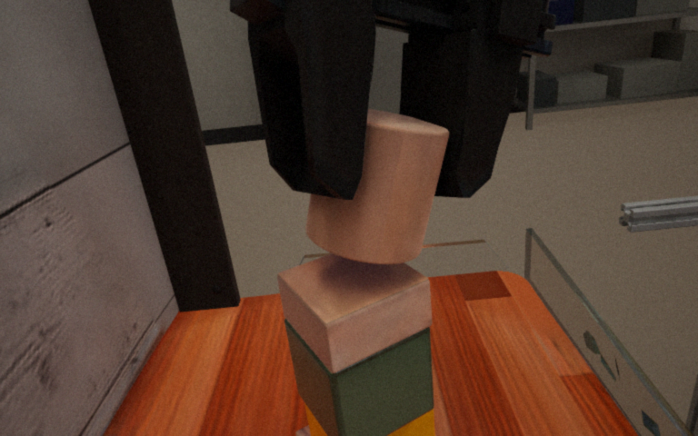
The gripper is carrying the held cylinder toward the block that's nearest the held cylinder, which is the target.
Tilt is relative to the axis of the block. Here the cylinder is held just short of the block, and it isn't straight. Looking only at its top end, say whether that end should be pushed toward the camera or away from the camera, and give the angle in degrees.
Toward the camera, 4°

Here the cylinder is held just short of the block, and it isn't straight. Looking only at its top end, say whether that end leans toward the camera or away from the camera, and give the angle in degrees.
Away from the camera, 4°

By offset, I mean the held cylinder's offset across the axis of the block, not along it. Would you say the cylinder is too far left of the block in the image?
No

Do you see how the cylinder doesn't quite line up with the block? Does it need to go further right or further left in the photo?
It needs to go further left.

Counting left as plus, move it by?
4.4 mm

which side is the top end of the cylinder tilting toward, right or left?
right

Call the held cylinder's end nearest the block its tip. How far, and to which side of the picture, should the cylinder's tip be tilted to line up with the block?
16° to the right
